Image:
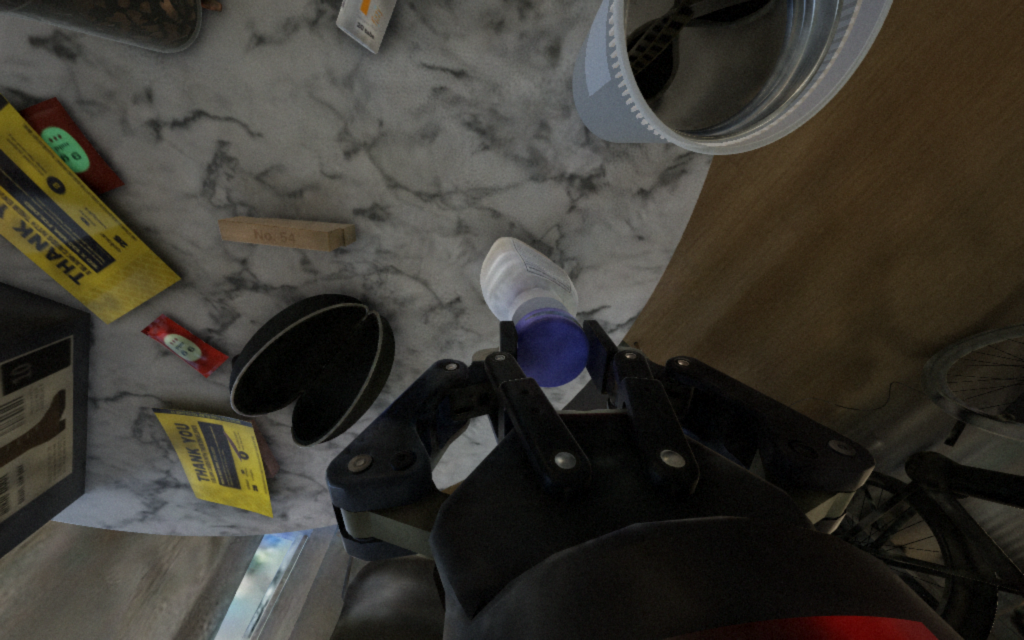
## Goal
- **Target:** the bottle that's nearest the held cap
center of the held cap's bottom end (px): (547, 341)
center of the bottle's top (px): (541, 324)
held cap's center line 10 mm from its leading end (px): (550, 351)
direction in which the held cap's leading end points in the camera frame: [-0.06, -0.41, 0.91]
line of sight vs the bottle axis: 27°
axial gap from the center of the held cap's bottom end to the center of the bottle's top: 18.0 mm
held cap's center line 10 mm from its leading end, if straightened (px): (550, 351)
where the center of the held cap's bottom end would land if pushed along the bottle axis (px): (541, 327)
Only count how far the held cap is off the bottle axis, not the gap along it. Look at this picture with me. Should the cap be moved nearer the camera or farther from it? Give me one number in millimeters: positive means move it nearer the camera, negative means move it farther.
+1.6 mm
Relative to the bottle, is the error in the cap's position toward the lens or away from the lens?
Away from the lens
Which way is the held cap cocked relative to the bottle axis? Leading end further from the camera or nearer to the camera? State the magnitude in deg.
0°
